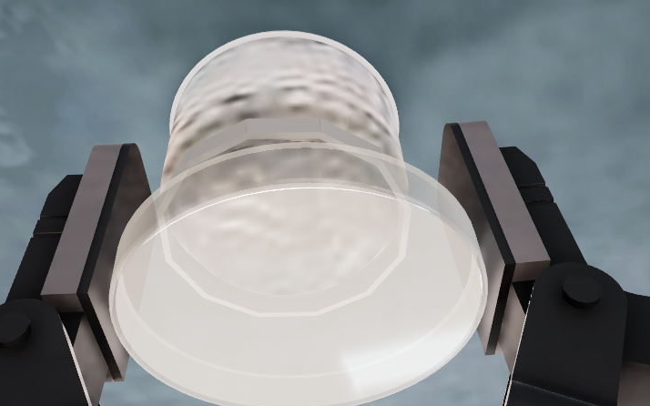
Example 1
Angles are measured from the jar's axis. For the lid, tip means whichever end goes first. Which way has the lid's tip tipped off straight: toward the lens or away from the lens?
Toward the lens, by 3.9°.
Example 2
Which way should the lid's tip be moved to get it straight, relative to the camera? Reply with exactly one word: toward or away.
away
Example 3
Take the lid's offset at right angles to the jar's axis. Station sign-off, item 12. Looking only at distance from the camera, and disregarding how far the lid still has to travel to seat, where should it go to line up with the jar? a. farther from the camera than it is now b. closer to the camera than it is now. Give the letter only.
a
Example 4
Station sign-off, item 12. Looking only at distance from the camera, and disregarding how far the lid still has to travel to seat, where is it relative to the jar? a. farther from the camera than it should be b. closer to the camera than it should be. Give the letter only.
b
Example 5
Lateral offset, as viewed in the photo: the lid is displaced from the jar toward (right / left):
Right
